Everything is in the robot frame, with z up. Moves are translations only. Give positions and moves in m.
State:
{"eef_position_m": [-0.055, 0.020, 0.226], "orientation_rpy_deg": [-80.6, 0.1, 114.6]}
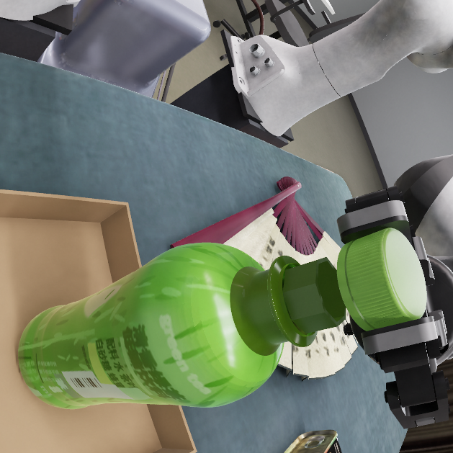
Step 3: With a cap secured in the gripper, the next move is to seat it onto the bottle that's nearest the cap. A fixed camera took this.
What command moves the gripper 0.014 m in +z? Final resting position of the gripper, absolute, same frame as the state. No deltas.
[-0.055, 0.020, 0.240]
